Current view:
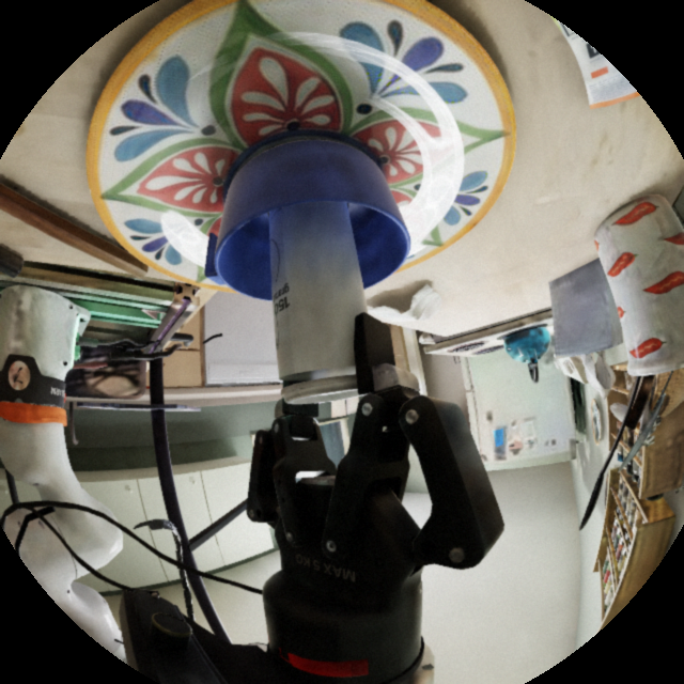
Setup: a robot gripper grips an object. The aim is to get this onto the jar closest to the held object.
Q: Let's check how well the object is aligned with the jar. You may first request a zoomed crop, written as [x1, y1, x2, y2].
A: [240, 300, 410, 470]
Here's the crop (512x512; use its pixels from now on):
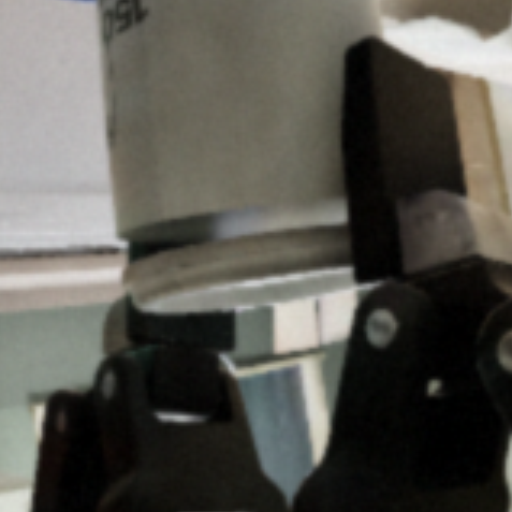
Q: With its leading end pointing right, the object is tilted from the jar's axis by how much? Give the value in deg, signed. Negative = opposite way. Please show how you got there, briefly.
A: Leading end at [273, 256]
10 mm back along its center line: [282, 316]
If it were straight, that would be at [281, 316]
The difference has a component of 0.7 px right
At about 6.13 px/mm, that's 0.7 / 6.13 = 0.1 mm
Its rear end leans asin(0.1 / 10) = 1° that way, so its leading end points left
So: -1
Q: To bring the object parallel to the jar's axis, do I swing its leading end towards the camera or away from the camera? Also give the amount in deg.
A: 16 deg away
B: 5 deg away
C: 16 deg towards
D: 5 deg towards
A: D
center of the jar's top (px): [265, 223]
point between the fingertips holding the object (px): [275, 108]
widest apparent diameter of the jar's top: 298 px
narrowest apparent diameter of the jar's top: 29 px
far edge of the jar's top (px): [267, 235]
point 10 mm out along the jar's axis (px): [273, 282]
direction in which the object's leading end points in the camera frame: [-0.15, -0.95, 0.29]
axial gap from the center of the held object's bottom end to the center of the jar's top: 5.6 mm
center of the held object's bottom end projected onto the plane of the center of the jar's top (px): [269, 222]
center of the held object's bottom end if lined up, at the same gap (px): [270, 256]
